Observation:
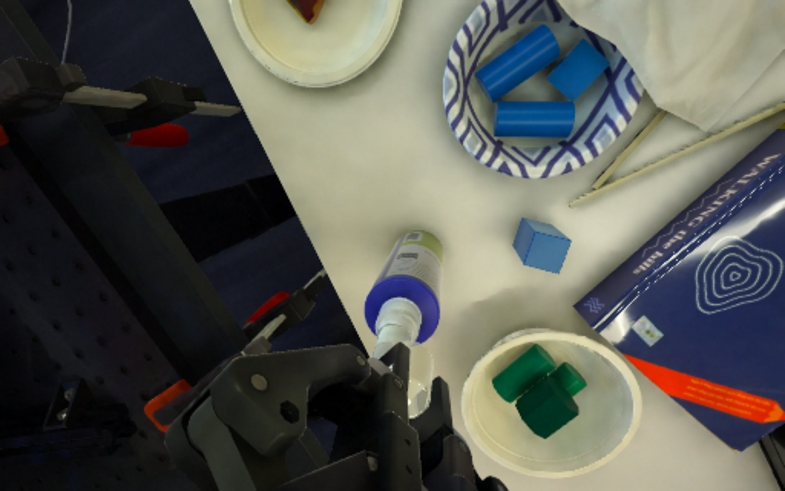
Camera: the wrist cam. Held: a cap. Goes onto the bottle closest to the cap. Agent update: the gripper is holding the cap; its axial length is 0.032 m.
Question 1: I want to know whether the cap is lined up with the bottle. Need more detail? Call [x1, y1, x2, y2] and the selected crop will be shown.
[340, 280, 500, 440]
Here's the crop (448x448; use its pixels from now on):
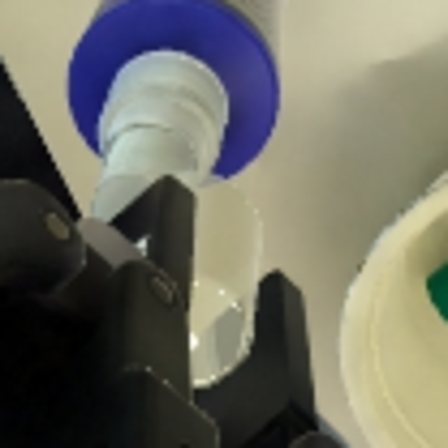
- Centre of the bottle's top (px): [135, 214]
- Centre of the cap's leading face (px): [196, 230]
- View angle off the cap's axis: 30.1°
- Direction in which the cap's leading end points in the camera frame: [0.11, -0.22, 0.97]
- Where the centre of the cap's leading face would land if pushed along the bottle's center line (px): [197, 224]
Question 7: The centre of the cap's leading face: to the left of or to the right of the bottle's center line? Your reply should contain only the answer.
Right
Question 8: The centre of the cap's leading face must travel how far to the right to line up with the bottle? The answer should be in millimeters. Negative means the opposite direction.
-12
